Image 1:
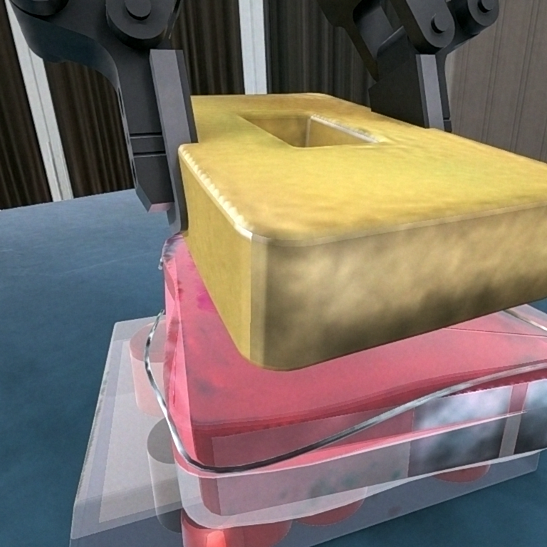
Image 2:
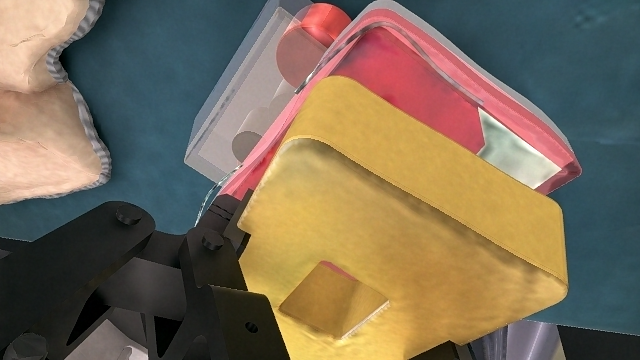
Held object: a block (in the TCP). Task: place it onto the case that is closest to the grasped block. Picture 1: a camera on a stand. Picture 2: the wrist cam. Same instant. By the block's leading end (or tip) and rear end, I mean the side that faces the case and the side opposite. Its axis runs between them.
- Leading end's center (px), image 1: [299, 214]
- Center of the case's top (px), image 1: [301, 267]
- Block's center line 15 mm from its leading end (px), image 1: [303, 164]
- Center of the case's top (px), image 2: [353, 214]
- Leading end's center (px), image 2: [349, 243]
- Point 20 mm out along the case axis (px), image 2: [345, 252]
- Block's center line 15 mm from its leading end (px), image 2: [337, 280]
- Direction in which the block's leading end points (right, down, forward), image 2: [0.29, -0.69, 0.67]
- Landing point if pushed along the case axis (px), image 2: [355, 212]
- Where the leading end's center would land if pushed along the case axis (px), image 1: [300, 266]

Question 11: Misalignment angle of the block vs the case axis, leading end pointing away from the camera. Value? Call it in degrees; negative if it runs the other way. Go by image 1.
11

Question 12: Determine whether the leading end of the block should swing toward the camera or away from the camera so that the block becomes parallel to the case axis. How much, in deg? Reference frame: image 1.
Toward, 11 deg

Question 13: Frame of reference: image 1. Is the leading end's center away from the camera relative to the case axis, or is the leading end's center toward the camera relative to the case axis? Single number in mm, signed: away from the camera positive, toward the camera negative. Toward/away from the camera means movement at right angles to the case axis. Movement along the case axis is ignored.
1.0

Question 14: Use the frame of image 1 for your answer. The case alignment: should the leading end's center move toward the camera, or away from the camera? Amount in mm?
Toward, 1.0 mm

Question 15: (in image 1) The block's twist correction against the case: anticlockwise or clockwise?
The twist correction is clockwise.

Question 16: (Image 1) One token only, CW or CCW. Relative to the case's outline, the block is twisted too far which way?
CCW
